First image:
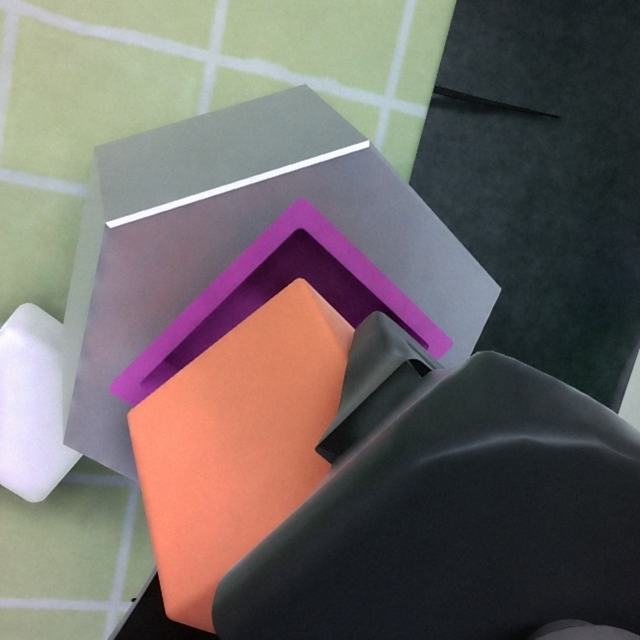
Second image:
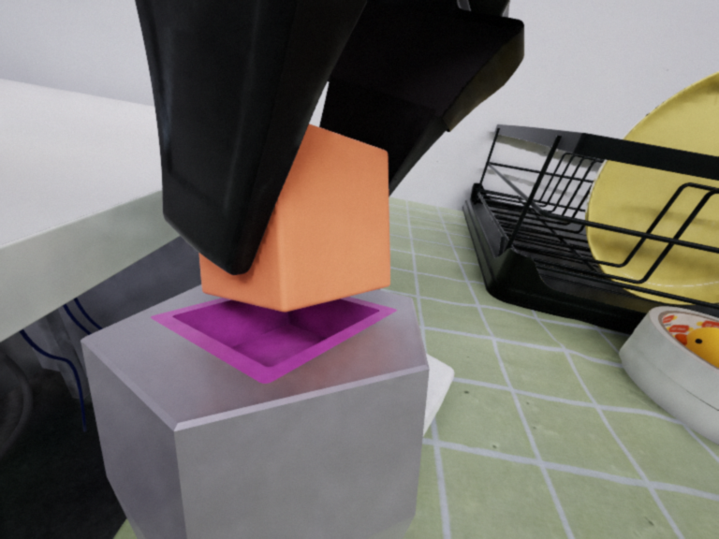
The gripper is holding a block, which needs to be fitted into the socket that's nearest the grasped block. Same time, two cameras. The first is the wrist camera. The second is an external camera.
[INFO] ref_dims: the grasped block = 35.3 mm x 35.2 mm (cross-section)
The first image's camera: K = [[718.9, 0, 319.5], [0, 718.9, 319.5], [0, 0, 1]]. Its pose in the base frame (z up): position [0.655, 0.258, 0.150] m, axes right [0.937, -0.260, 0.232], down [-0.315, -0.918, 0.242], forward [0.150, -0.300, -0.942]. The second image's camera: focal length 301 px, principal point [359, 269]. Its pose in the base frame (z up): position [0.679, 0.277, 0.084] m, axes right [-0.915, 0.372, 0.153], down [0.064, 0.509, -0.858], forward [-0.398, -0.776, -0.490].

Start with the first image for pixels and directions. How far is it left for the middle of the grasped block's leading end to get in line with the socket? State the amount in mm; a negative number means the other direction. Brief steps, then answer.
Leading end at [276, 395], socket at [292, 365]
Gap along the axis ≈ 5.5 mm
Pushed straight in, it lands at [268, 376]
Its miss has a component of 27.1 px left
Scale that way ≈ 5.77 px/mm
Offset = 27.1 / 5.77 = 4.7 mm
Final answer: -4.7
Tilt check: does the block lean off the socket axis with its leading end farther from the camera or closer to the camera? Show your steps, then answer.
If it were straight, the block would be seen about 40° from end-on
It's seen about 48° from end-on
Its back end leans 48 - 40 = 8° farther from the camera, so its leading end points closer to the camera
Final answer: closer
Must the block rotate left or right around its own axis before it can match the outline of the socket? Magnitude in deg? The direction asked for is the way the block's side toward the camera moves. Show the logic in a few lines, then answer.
Across its leading end, its midline runs from [197, 455] to [359, 331]
Matched to the socket, that would run from [202, 458] to [354, 327]
So it's rolled about 4° right
Final answer: 4° left
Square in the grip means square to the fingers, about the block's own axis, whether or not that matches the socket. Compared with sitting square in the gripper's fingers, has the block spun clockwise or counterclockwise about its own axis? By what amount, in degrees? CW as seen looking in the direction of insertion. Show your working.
Across its leading end, its midline runs from [197, 455] to [359, 331]
Square in the fingers, that would run from [210, 461] to [347, 323]
So it's rolled about 10° clockwise
Final answer: 10° clockwise
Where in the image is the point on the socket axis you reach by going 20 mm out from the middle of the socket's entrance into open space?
[328, 439]
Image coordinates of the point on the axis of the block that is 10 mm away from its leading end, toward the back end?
[293, 438]
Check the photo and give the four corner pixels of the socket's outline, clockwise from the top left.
[137, 385], [299, 224], [431, 346], [287, 477]
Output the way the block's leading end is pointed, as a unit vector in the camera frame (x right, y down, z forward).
[-0.32, -0.61, 0.72]
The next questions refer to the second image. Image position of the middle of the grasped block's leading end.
[299, 290]
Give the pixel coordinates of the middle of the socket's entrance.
[282, 312]
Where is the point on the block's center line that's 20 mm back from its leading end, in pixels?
[295, 213]
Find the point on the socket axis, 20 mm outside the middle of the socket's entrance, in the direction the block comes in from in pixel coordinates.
[280, 236]
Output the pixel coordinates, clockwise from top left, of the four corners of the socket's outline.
[170, 316], [288, 284], [381, 310], [269, 368]
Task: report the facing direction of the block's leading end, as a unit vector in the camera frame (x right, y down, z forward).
[0.02, 0.99, 0.11]
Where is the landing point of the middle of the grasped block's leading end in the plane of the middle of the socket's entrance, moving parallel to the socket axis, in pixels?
[299, 310]
